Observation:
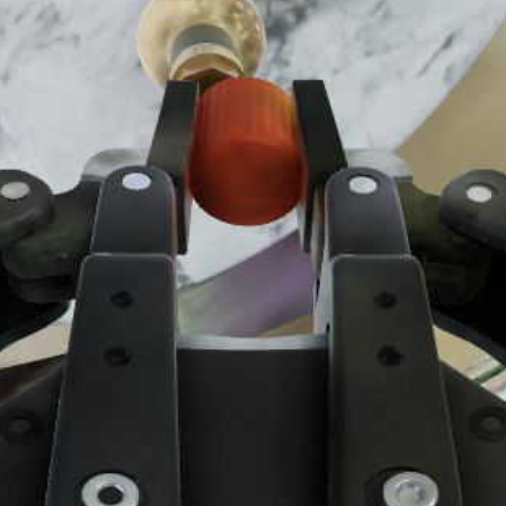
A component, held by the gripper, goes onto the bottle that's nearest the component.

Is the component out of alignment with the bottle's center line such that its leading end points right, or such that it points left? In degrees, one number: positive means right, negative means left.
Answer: 9
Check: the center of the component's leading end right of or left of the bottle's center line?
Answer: Right
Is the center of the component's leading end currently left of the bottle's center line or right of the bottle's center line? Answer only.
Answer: Right
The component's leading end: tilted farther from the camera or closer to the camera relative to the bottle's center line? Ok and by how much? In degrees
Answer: 13° closer
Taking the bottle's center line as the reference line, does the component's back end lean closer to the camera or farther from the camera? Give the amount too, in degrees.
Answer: 13° farther
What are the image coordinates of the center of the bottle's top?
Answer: (211, 105)
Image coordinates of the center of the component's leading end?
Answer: (246, 122)
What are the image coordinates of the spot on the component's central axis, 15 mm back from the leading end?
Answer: (246, 161)
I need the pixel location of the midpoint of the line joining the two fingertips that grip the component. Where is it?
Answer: (245, 118)
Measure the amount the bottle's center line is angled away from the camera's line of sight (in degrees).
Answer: 16
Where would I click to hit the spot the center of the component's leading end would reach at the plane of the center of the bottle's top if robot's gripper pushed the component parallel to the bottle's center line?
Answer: (240, 102)
